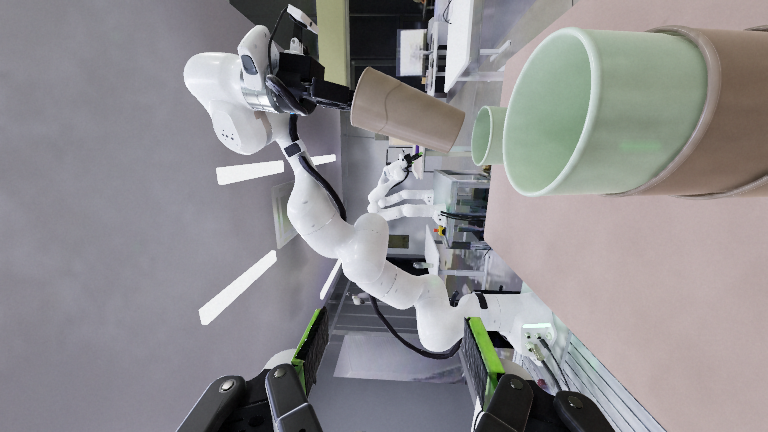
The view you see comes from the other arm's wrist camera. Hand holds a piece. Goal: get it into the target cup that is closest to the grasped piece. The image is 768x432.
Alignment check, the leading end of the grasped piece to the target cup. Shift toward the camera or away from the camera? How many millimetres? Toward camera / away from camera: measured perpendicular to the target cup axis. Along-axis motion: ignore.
Can't tell exactly from this view: probably between 21.0 mm toward and 0.0 mm. I'd look again from closer, or from another side.

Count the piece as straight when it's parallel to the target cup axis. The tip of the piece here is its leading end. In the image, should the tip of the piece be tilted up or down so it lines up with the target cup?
up
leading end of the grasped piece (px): [455, 133]
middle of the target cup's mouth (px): [480, 136]
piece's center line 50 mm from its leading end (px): [426, 122]
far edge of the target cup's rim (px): [472, 136]
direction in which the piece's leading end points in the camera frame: [0.93, 0.36, -0.01]
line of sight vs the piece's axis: 82°
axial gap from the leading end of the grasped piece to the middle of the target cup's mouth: 37.1 mm
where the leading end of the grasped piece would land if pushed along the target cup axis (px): [479, 133]
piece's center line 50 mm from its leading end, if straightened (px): [424, 133]
